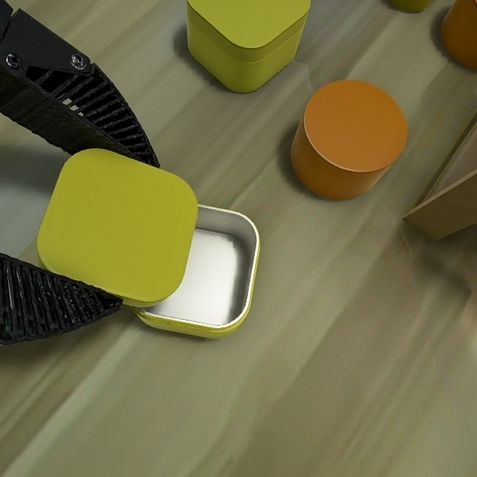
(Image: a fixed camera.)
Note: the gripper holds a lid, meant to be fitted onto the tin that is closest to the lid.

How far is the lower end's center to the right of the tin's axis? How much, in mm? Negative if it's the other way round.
-27
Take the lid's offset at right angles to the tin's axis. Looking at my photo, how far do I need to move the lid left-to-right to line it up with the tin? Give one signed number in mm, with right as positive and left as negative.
+27 mm
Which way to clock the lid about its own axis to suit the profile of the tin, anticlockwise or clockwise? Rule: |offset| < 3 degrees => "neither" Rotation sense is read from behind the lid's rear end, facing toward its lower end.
neither
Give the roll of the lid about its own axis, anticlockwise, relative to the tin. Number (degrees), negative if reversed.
-1
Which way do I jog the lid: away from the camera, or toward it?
toward
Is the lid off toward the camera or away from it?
away
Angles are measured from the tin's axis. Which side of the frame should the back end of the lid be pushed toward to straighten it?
Left
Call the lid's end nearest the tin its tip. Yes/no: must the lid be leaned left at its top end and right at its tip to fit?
yes
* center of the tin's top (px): [194, 261]
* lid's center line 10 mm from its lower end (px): [123, 223]
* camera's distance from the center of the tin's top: 20.1 cm
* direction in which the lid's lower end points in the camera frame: [-0.40, 0.31, 0.86]
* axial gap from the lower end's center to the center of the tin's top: 15 mm
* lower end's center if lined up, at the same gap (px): [194, 251]
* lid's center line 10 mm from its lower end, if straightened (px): [114, 223]
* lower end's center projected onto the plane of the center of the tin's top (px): [124, 243]
